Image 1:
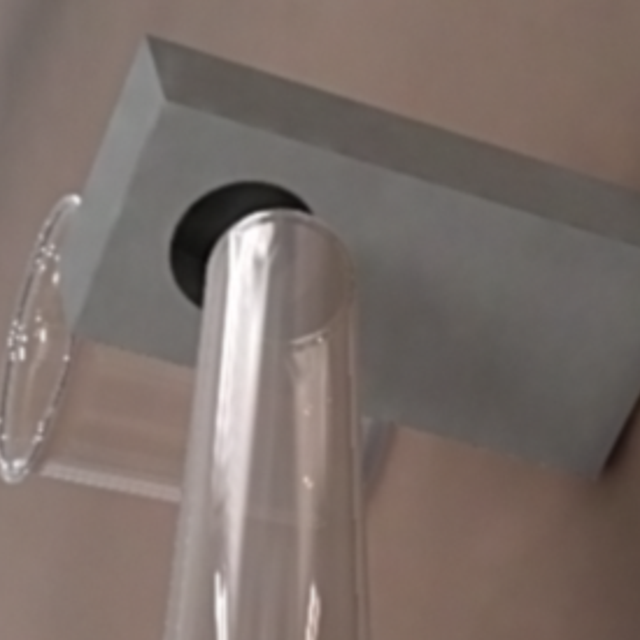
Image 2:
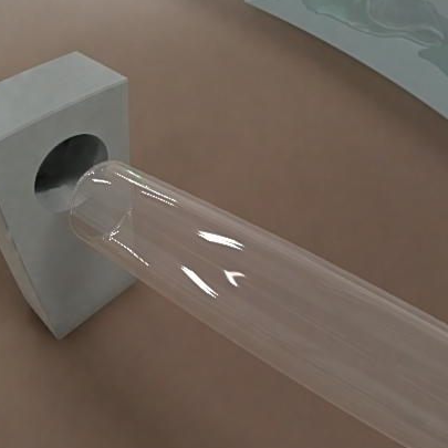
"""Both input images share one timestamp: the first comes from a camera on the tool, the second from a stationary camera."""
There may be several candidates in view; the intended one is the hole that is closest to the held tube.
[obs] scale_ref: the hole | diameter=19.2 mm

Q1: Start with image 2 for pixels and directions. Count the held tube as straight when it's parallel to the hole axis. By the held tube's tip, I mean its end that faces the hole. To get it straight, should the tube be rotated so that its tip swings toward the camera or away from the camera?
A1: Toward the camera

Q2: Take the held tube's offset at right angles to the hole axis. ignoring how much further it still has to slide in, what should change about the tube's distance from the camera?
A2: make it closer

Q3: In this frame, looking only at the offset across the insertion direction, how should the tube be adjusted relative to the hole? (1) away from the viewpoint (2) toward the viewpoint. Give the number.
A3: 2

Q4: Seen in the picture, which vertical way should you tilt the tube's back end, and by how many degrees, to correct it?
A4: Down, 8°
